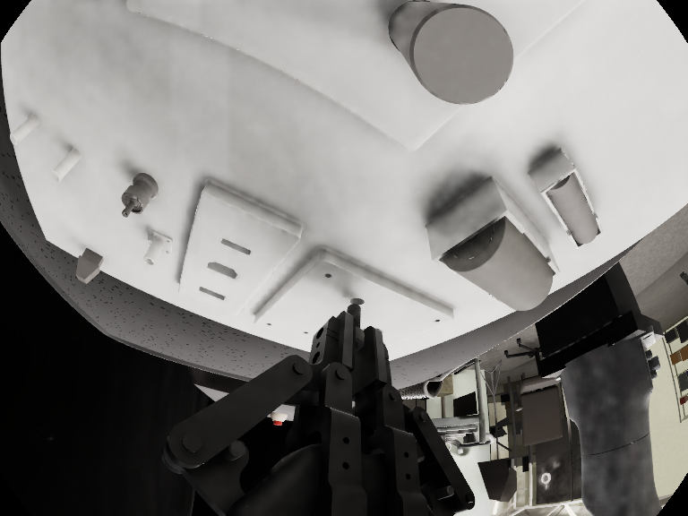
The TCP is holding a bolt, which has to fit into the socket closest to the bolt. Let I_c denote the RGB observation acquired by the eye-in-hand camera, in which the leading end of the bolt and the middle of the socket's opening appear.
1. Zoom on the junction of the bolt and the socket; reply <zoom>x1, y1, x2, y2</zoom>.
<zoom>290, 280, 390, 380</zoom>
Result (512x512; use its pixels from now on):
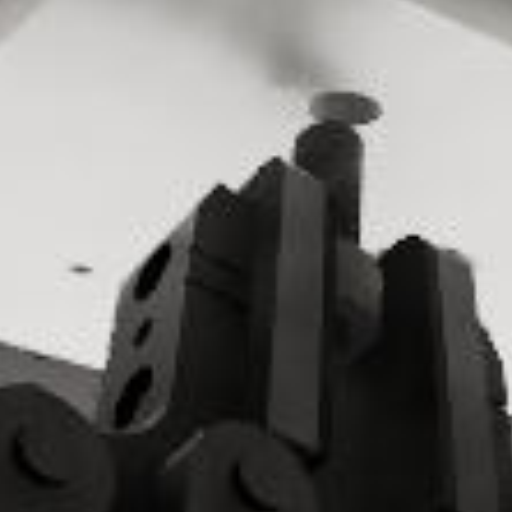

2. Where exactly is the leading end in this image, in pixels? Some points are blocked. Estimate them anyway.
[328, 144]

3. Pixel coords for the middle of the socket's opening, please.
[343, 110]

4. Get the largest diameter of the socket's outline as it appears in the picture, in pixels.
74

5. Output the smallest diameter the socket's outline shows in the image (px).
35

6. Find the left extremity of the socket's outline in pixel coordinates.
[306, 108]

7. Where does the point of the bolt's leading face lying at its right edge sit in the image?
[364, 146]

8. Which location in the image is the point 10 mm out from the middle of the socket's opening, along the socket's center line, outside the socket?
[339, 185]

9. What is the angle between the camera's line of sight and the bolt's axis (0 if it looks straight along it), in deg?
43

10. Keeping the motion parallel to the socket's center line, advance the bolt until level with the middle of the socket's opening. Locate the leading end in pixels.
[331, 99]

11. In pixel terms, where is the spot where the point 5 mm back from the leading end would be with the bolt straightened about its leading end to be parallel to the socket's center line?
[326, 183]

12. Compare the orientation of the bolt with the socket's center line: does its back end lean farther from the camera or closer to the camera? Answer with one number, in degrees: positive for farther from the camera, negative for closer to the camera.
-20

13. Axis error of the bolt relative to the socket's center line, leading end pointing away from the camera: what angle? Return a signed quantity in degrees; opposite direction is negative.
20

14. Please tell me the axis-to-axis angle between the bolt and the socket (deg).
20
